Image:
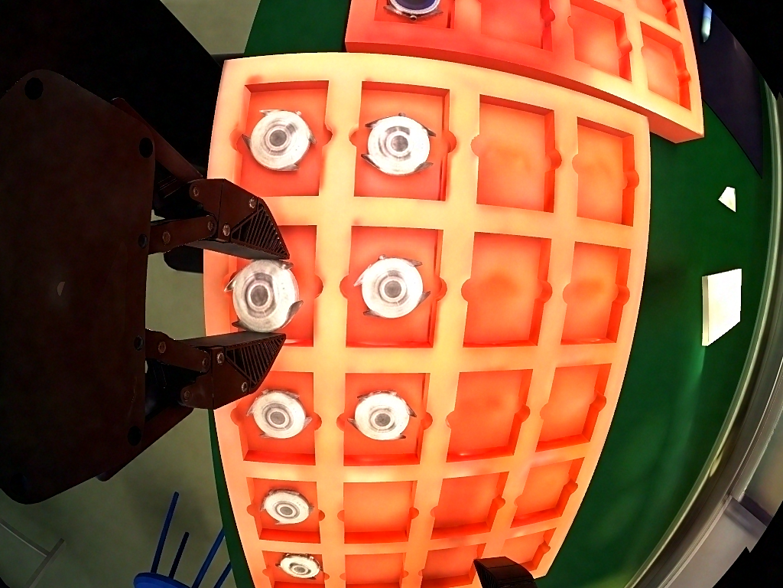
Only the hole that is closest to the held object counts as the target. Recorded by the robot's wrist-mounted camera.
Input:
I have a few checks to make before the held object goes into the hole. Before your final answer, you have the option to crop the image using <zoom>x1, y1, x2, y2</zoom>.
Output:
<zoom>200, 180, 400, 380</zoom>
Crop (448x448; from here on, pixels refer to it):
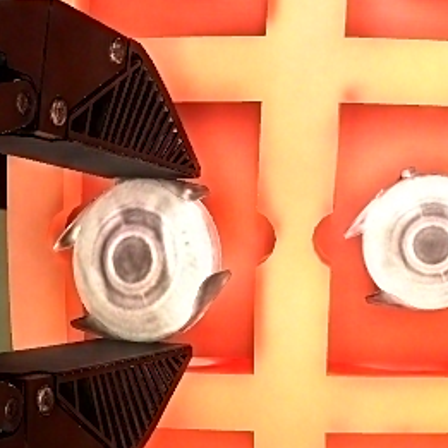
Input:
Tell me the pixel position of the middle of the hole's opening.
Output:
(157, 240)
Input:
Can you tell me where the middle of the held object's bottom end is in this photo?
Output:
(152, 260)
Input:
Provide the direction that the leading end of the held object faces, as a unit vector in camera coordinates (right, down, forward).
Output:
[0.17, 0.03, 0.99]
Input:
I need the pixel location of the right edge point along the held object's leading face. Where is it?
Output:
(224, 258)
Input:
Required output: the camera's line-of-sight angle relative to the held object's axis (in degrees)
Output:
29.5°
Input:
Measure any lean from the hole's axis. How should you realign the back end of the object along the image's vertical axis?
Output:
Tilt it down
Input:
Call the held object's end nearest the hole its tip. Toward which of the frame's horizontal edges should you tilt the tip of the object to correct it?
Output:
Toward the top edge
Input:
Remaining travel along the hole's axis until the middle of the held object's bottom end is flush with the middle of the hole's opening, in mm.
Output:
27.9 mm
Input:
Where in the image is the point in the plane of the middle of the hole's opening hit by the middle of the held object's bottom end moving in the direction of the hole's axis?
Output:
(176, 242)
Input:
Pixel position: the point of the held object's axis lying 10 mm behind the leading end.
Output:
(132, 259)
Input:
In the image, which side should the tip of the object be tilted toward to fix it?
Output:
Left
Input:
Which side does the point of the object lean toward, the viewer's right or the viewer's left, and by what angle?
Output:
The viewer's right, 13.8°
